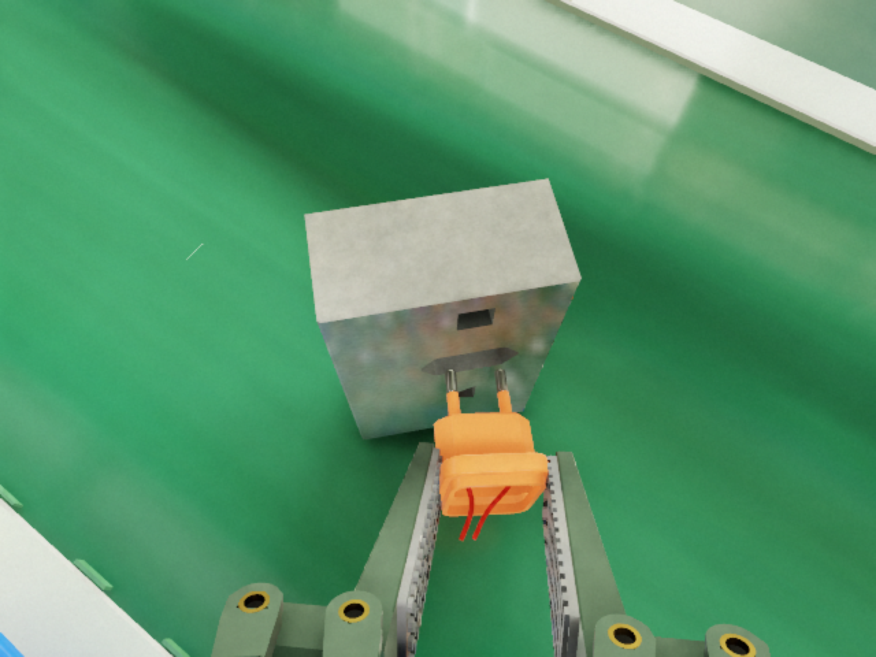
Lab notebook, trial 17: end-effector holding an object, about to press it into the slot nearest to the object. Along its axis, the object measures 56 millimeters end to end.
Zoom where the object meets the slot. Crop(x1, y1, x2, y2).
crop(340, 280, 600, 540)
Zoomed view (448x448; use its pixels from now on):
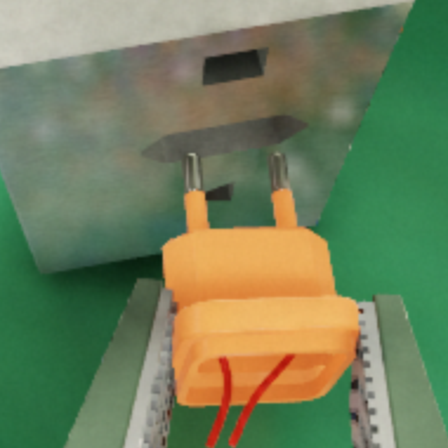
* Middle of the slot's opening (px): [224, 139]
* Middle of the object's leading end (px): [233, 154]
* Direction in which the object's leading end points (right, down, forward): [-0.08, -0.83, 0.55]
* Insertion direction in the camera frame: [-0.18, -0.89, 0.42]
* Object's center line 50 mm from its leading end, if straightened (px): [290, 406]
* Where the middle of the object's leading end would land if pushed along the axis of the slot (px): [231, 144]
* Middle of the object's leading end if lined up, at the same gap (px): [226, 150]
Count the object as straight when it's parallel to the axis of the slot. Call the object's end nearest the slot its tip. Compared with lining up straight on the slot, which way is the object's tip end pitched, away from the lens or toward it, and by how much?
Away from the lens, 9°
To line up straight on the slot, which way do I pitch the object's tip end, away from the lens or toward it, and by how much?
Toward the lens, 9°
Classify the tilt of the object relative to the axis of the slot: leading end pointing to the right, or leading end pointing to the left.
Right
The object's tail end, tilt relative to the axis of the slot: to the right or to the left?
Left
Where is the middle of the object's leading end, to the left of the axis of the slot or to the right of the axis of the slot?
Right
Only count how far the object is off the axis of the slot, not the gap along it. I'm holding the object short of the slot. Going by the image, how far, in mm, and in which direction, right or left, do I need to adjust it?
1.1 mm, left
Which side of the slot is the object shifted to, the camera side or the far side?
The far side, 3.5 mm.
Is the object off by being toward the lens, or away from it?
Away from the lens, 3.5 mm.
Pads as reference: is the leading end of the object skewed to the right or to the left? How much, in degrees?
Left, 10°
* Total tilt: 10°
